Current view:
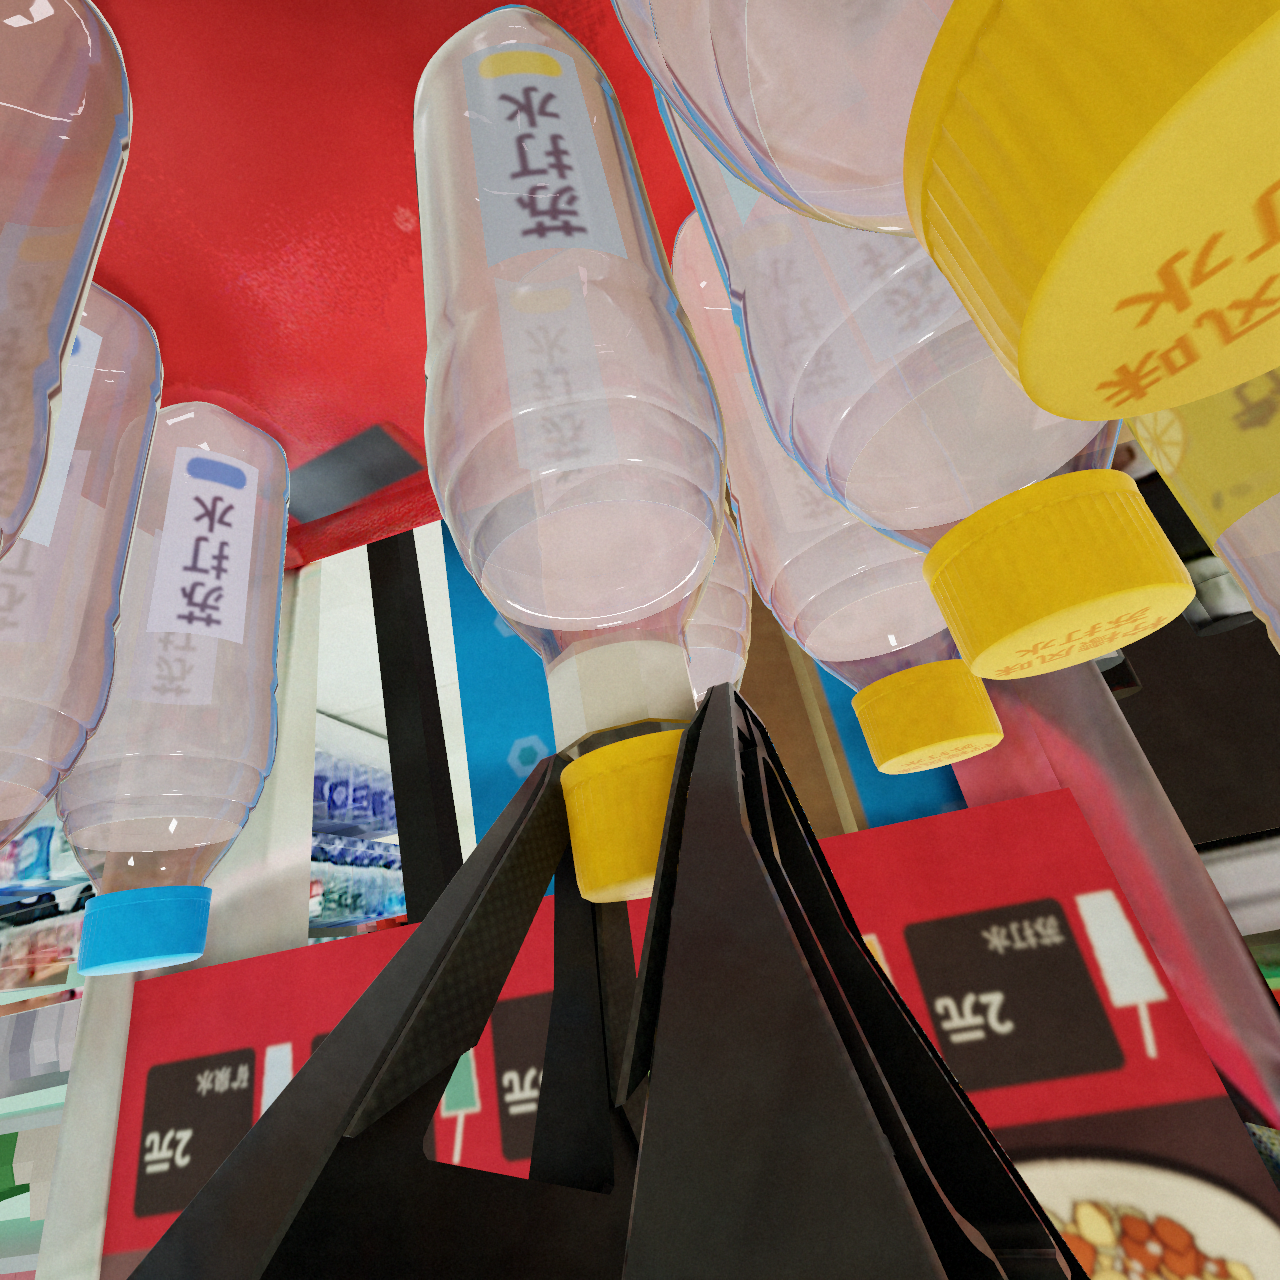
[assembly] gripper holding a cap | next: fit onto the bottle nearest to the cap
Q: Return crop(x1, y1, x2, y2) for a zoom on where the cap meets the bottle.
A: crop(510, 610, 830, 930)
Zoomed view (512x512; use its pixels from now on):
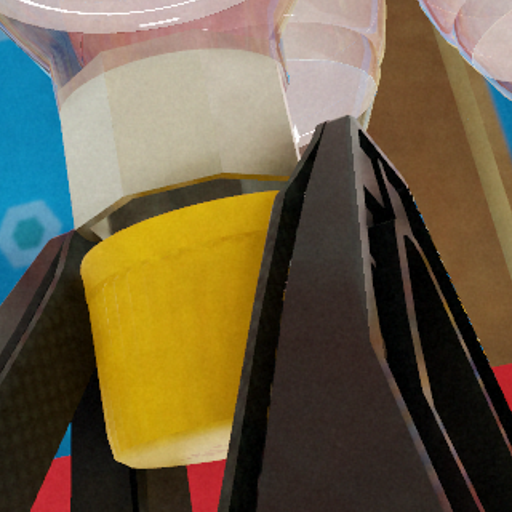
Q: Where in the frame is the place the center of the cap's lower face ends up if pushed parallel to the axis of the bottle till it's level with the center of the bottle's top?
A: (225, 203)
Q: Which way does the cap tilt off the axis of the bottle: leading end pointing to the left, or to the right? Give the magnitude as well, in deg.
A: 0.1° right
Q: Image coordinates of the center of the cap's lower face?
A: (233, 244)
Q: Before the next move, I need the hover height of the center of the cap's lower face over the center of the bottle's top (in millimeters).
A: 4
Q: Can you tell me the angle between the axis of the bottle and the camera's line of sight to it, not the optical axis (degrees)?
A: 73.6
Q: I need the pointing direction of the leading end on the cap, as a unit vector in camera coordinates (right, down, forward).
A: [-0.18, -0.88, 0.44]
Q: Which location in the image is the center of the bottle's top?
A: (196, 215)
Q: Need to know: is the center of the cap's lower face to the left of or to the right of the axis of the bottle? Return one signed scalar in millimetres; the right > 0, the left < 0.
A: 3
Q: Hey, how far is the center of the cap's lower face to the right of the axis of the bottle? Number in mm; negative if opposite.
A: 3
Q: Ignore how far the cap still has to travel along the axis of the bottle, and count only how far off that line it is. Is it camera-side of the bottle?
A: Yes.
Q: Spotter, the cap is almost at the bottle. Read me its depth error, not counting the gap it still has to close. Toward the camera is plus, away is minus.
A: +3 mm
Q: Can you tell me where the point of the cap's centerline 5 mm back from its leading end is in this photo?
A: (242, 292)
